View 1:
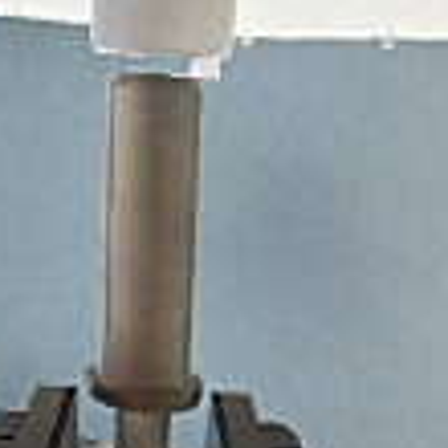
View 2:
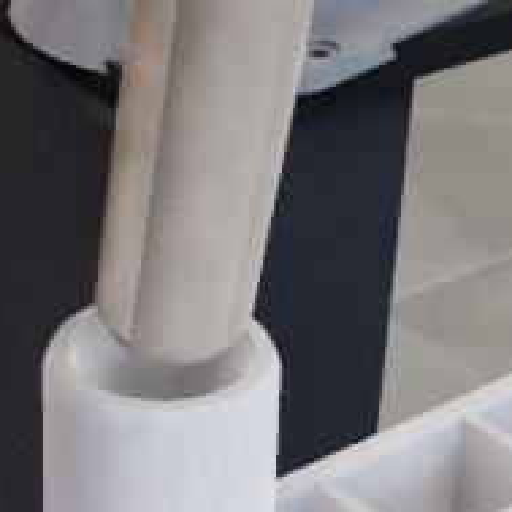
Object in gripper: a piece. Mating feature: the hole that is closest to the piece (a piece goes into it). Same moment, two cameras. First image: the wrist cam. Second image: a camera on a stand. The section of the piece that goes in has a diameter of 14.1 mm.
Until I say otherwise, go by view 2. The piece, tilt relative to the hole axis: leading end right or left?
Left

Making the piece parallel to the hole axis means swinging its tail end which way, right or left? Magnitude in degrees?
Left, 6 degrees

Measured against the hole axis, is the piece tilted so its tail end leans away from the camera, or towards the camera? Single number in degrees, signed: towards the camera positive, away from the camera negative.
+1

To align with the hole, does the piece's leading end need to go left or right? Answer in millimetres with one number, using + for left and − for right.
+0.3

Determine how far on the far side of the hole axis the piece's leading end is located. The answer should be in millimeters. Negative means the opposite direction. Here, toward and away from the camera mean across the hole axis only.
-0.7

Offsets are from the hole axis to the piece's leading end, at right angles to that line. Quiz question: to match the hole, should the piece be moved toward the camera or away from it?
Away from it
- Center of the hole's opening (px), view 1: (161, 54)
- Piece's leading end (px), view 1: (156, 70)
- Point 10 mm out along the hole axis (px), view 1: (158, 125)
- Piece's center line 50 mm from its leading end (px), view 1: (133, 388)
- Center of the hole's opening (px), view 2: (161, 348)
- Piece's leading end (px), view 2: (165, 330)
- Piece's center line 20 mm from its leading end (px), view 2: (197, 109)
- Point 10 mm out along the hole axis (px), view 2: (163, 243)
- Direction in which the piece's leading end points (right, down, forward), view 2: [-0.09, 0.76, 0.65]
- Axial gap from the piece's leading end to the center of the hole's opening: 2.2 mm
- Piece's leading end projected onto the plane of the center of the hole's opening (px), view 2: (165, 353)
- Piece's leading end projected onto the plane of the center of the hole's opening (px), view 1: (156, 54)

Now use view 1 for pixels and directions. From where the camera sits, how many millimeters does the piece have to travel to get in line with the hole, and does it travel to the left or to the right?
0.7 mm, to the right
